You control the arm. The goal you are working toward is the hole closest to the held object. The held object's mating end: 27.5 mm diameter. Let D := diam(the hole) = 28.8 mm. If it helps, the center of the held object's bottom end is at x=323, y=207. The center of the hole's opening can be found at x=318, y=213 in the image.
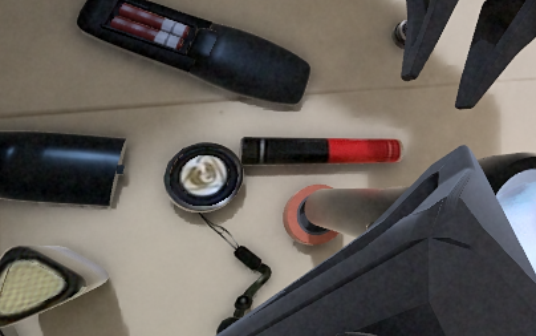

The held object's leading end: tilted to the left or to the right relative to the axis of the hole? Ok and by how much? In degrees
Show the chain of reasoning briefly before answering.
Leading end at x=323, y=207
50 mm back along its center line: x=341, y=209
If it were straight, that would be at x=343, y=201
The difference has a component of 1.3 px to the left
At about 1.49 px/mm, that's 1.3 / 1.49 = 0.9 mm
Its tail end leans asin(0.9 / 50) = 1° that way, so its leading end points to the right
Final answer: right, 1°

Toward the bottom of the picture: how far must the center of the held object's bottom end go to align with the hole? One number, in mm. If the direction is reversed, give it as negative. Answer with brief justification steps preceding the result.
Leading end at x=323, y=207, hole at x=318, y=213
Gap along the axis ≈ 19.5 mm
Pushed straight in, it lands at x=316, y=209
Its miss has a component of 4.6 px toward the top of the picture
Scale that way ≈ 1.29 px/mm
Offset = 4.6 / 1.29 = 3.6 mm
Final answer: 3.6
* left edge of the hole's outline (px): x=299, y=213
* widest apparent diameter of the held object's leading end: 39 px
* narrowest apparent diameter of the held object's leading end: 35 px
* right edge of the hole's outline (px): x=336, y=214
